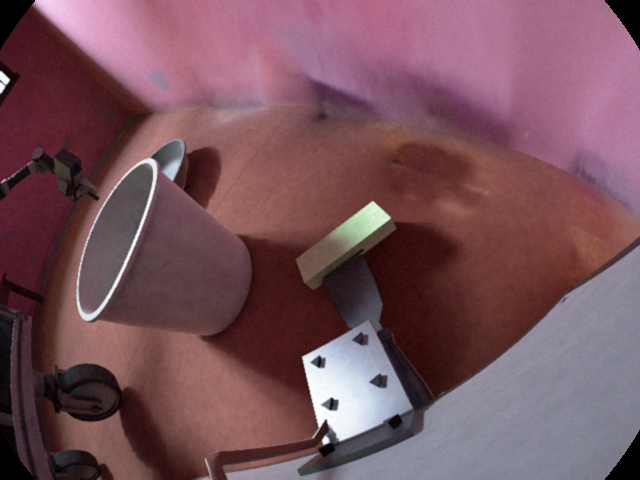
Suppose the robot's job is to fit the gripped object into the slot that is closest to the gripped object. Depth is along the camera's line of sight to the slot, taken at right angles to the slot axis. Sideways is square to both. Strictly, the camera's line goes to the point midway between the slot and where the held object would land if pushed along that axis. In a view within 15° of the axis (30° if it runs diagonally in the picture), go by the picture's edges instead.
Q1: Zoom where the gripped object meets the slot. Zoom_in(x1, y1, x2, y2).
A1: zoom_in(270, 210, 380, 320)
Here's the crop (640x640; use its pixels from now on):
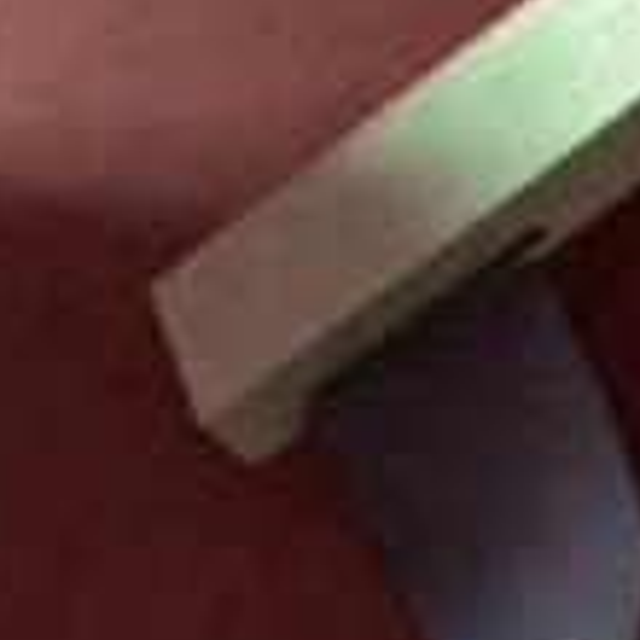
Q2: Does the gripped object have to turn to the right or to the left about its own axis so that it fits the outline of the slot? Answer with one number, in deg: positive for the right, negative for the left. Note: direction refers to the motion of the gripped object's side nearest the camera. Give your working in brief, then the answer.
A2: Across its leading end, its midline runs from [301, 417] to [531, 257]
Matched to the slot, that would run from [302, 419] to [529, 255]
So it's rolled about 1° to the right
Final answer: -1
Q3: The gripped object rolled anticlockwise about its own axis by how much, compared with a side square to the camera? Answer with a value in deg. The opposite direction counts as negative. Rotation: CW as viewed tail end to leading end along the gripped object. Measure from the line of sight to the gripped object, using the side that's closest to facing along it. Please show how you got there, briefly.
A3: Across its leading end, its midline runs from [301, 417] to [531, 257]
Square to the camera, that would run from [289, 402] to [540, 274]
So it's rolled about 10° anticlockwise
Final answer: 10
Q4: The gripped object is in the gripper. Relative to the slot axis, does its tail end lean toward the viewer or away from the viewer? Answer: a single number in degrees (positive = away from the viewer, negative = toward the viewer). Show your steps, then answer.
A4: Leading end at [415, 338]
50 mm back along its center line: [513, 531]
If it were straight, that would be at [531, 543]
The difference has a component of 18.1 px toward the viewer
At about 3.87 px/mm, that's 18.1 / 3.87 = 4.7 mm
Its tail end leans asin(4.7 / 50) = 5° that way, so its leading end points away from the viewer
Final answer: -5
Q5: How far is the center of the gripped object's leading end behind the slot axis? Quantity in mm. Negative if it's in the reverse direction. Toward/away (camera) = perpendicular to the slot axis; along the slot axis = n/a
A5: -1.6
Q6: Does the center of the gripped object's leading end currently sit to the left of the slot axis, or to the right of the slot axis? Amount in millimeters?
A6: left, 3.1 mm
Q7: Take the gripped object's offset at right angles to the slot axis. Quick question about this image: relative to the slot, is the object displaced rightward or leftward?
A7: It's displaced leftward.
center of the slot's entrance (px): [424, 318]
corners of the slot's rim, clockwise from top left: [297, 399], [540, 220], [551, 235], [310, 412]
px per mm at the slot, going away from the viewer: 4.0
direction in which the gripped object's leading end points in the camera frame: [-0.23, -0.49, 0.84]
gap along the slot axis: 4.8 mm
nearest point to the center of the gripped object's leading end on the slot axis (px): [433, 335]
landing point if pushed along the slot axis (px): [405, 321]
